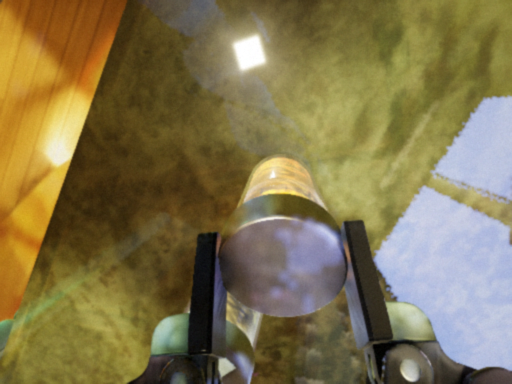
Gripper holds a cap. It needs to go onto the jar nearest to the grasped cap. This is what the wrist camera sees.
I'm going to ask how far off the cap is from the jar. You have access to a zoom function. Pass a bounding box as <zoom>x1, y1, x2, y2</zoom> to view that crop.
<zoom>210, 150, 390, 330</zoom>
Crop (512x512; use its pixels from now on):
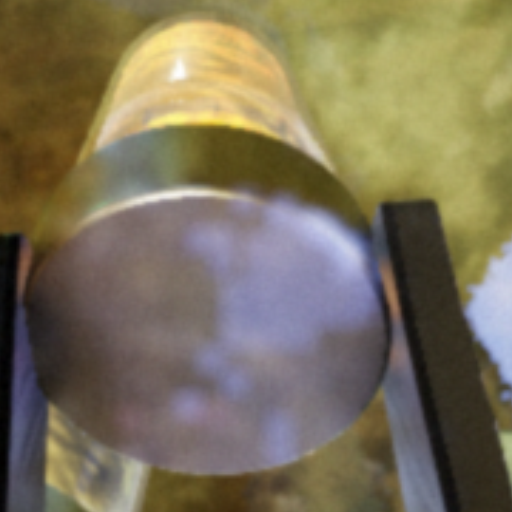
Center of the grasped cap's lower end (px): (201, 275)
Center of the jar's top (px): (202, 248)
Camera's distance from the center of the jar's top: 12.4 cm
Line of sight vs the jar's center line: 21°
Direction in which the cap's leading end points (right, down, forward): [0.09, -0.48, 0.87]
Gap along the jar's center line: 8.2 mm
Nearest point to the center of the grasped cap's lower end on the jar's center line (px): (200, 270)
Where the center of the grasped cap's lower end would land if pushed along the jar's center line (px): (203, 252)

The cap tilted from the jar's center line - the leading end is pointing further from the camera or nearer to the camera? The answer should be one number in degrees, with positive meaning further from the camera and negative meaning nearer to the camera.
-16
